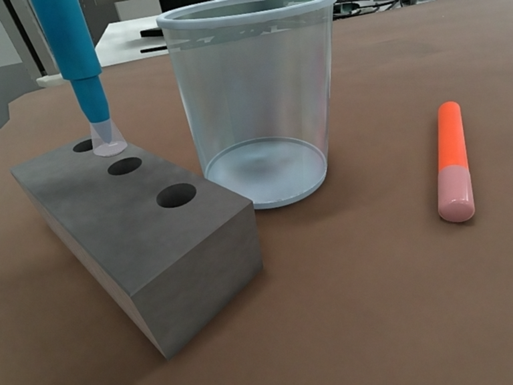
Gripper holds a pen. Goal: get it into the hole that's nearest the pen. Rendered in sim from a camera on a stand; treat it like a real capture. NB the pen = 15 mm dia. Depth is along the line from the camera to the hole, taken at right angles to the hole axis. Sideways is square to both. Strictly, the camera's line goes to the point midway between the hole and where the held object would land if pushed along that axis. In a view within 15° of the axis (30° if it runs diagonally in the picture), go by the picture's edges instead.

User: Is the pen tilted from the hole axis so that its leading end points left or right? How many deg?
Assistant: Left, 3.2°

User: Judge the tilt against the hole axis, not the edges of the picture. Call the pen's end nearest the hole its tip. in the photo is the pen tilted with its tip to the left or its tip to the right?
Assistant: left

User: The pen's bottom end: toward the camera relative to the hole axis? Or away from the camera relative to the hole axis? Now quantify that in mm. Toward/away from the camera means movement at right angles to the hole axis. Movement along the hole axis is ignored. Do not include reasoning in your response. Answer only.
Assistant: Toward, 4.0 mm

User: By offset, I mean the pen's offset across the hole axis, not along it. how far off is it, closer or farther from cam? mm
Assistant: closer, 4.0 mm

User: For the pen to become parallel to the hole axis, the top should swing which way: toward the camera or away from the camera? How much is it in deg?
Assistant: Toward, 1.3°

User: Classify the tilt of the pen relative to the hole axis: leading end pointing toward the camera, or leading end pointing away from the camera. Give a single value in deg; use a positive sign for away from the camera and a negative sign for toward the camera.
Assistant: -1.3
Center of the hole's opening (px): (125, 165)
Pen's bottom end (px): (112, 151)
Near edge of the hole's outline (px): (128, 173)
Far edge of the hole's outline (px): (121, 159)
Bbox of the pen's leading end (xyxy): [96, 145, 127, 158]
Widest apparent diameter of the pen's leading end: 32 px
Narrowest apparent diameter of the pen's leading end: 11 px
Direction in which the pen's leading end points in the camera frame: [0.08, 0.83, 0.56]
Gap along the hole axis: 10.8 mm
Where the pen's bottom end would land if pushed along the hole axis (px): (120, 171)
